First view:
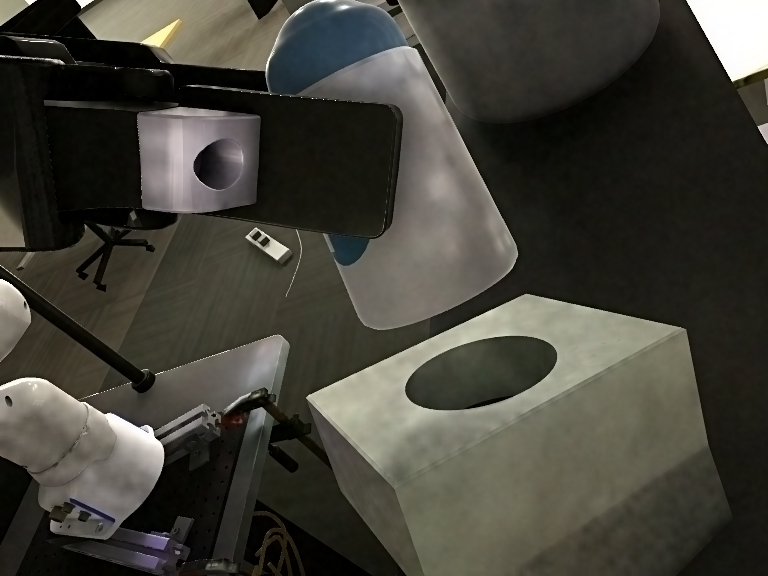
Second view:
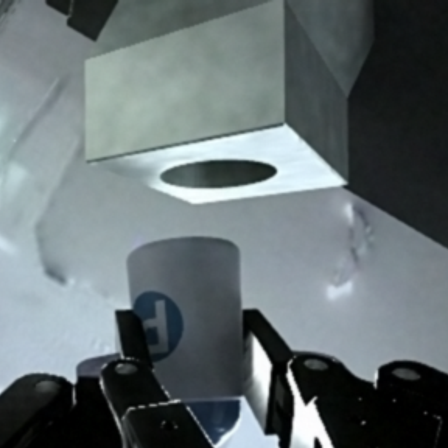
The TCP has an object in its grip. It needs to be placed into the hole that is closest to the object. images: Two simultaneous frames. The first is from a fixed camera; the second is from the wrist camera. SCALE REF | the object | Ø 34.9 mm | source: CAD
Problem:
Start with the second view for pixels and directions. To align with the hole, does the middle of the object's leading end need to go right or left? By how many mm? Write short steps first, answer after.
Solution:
Leading end at (182, 250), hole at (217, 175)
Gap along the axis ≈ 23.4 mm
Pushed straight in, it lands at (181, 174)
Its miss has a component of 35.7 px left
Scale that way ≈ 3.29 px/mm
Offset = 35.7 / 3.29 = 10.9 mm
So: right, 10.9 mm
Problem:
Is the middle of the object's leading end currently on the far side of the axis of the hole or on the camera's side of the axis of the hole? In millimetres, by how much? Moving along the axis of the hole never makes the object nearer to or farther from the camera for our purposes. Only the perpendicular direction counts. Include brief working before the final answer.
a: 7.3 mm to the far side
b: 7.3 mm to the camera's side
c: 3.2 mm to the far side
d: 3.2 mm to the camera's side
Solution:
The second view: leading end at (182, 250), hole at (217, 175)
The first view: leading end at (441, 293), hole at (479, 369)
Let g be the gap along the axis, d the offset away from the second view's camera, and s the offset to the right in the second view
s ≈ -10.9 mm
In the second view it looks 21.8 mm out along the axis: 0.97 g + 0.24 d + 0.01 s = 21.8
In the first view it looks -2.9 mm across the axis (right is positive): 1.0 d - 0.03 s = -2.9
Solving: g = 23.4 mm, d = -3.2 mm
So: d
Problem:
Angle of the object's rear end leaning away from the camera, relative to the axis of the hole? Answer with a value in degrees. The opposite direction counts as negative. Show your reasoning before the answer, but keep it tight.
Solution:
If it were straight, the object would be seen about 83° from end-on
It's seen about 75° from end-on
Its rear end leans 83 - 75 = 8° towards the camera, so its leading end points away from the camera
So: -8
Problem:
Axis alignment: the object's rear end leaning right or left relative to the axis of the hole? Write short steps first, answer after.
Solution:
Leading end at (182, 250)
30 mm back along its center line: (188, 347)
If it were straight, that would be at (182, 348)
The difference has a component of 6.3 px right
At about 3.34 px/mm, that's 6.3 / 3.34 = 1.9 mm
Its rear end leans asin(1.9 / 30) = 4° that way, so its leading end points left
So: right
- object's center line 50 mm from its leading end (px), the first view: (333, 61)
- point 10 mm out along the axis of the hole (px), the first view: (467, 330)
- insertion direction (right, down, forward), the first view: [0.30, 0.92, 0.25]
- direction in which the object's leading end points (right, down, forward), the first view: [0.43, 0.89, 0.18]
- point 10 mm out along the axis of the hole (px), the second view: (217, 207)
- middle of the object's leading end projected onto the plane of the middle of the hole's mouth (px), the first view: (471, 393)
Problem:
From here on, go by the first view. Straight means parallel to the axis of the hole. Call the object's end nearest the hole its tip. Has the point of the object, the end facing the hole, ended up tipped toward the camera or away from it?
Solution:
Toward the camera
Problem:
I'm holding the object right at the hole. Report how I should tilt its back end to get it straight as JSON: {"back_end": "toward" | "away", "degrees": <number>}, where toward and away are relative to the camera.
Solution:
{"back_end": "toward", "degrees": 4}
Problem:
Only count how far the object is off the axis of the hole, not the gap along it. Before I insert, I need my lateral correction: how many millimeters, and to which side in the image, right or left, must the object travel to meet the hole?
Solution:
3.0 mm, right
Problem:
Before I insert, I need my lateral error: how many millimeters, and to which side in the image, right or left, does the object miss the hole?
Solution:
3.0 mm, left
